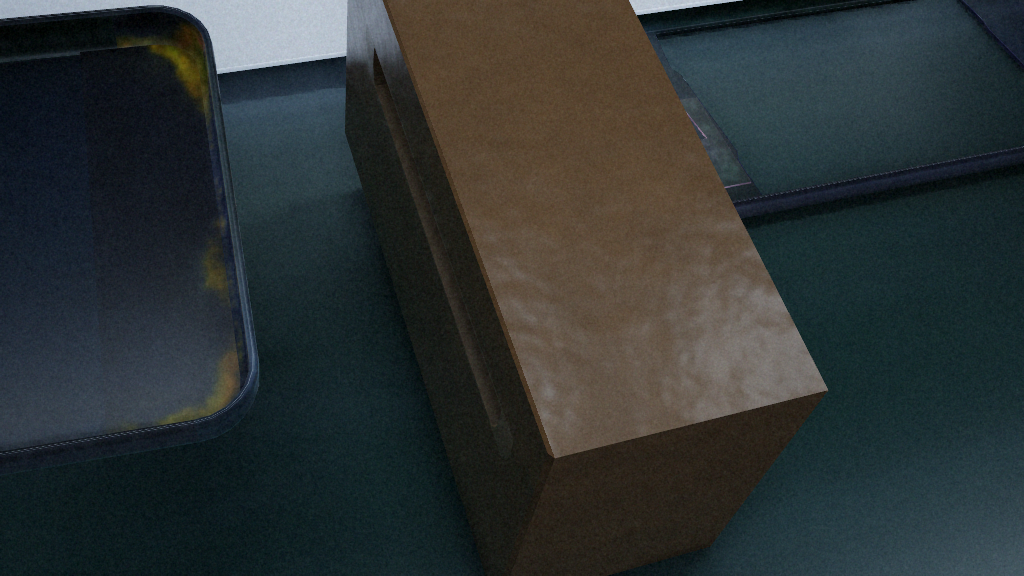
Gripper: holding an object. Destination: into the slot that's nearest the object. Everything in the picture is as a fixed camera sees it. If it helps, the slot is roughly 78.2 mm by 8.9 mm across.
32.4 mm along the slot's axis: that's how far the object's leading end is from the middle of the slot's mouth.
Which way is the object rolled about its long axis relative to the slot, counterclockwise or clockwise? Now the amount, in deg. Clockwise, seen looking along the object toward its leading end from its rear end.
clockwise, 1°

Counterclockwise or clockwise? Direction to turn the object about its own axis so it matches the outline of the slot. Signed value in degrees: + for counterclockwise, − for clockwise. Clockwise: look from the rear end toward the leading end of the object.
1

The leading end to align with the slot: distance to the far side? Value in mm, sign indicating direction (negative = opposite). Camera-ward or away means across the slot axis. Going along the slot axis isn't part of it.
15.1

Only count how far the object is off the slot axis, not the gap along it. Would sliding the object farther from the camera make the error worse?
No

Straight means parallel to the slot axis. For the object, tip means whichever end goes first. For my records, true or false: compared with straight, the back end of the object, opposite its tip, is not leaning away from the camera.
False

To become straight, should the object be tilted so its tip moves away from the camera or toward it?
It should be tilted so its tip moves away from the camera.

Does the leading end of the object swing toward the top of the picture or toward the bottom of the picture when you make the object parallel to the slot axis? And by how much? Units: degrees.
up, 2°

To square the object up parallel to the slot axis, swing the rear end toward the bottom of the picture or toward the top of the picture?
down

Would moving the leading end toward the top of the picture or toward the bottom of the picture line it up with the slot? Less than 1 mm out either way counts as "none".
down

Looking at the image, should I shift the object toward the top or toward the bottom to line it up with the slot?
Shift it toward the bottom of the image.

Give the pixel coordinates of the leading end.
[235, 197]

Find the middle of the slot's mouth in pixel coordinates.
[429, 226]

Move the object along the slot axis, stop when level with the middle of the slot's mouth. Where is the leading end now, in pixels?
[439, 163]

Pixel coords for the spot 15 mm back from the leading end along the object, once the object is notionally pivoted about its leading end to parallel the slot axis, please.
[134, 215]
